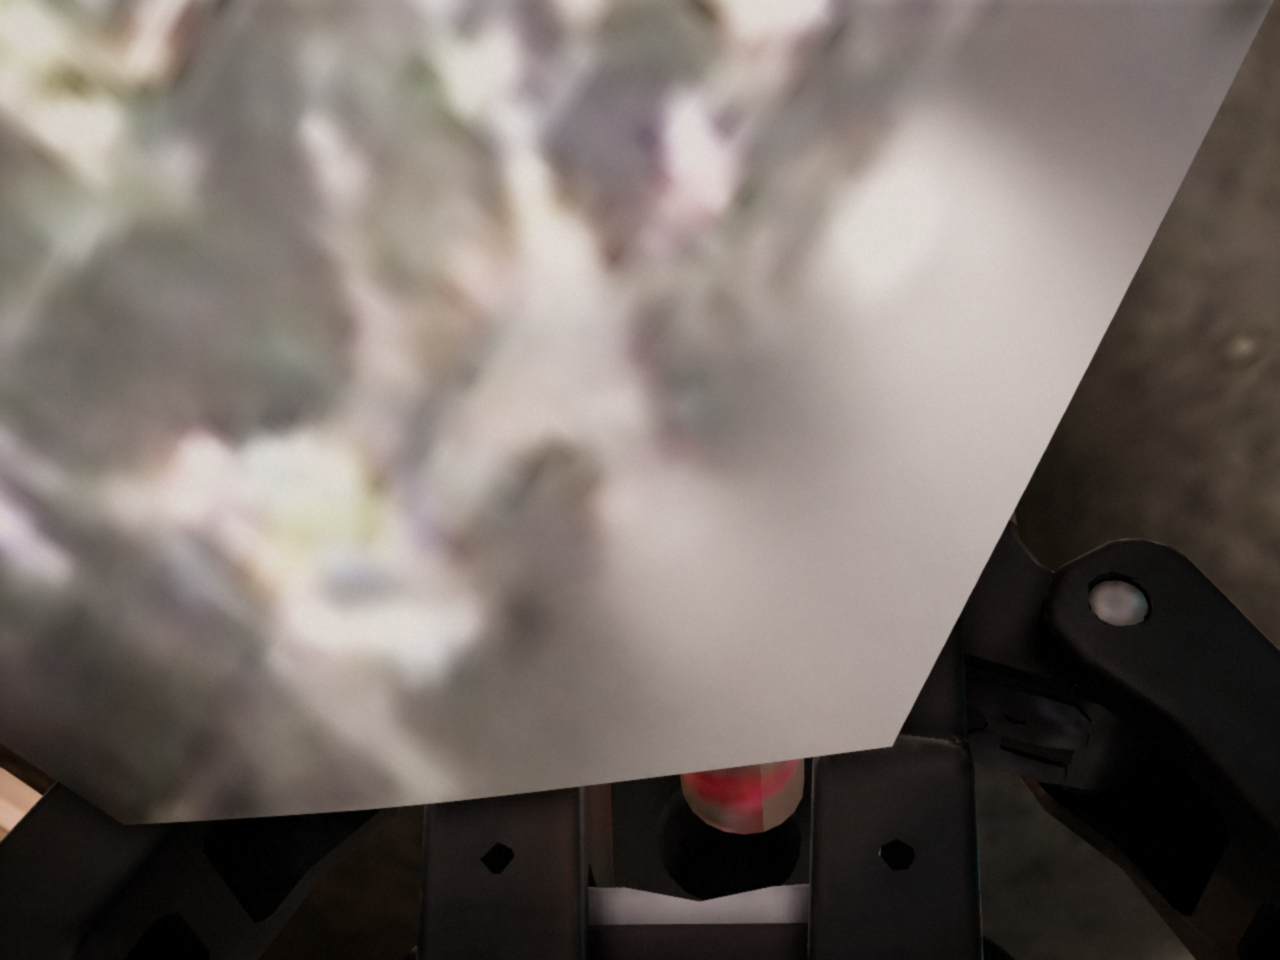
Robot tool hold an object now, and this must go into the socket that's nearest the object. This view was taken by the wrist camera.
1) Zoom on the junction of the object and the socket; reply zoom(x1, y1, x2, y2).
zoom(580, 570, 970, 960)
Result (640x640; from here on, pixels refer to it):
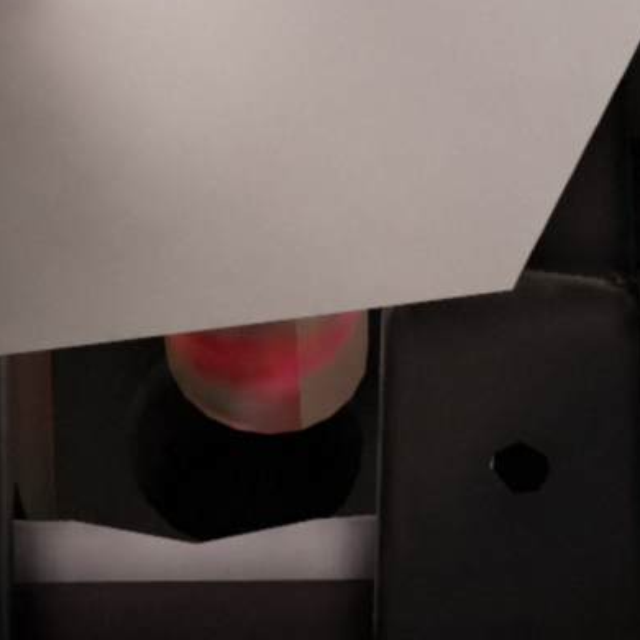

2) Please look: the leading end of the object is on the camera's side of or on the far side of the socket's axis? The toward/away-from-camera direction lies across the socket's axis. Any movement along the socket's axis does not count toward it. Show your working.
Leading end at (266, 345), socket at (243, 437)
Gap along the axis ≈ 3.8 mm
Pushed straight in, it lands at (268, 361)
Its miss has a component of 71.6 px away from the camera
Scale that way ≈ 9.95 px/mm
Offset = 71.6 / 9.95 = 7.2 mm
Answer: Far side

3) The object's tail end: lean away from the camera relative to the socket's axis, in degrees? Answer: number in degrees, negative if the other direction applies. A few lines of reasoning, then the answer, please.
Leading end at (266, 345)
10 mm back along its center line: (260, 289)
If it were straight, that would be at (260, 301)
The difference has a component of 12.6 px away from the camera
At about 10.08 px/mm, that's 12.6 / 10.08 = 1.2 mm
Its tail end leans asin(1.2 / 10) = 7° that way, so its leading end points towards the camera
Answer: 7
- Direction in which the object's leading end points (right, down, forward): [0.10, 0.67, 0.74]
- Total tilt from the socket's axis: 7 deg
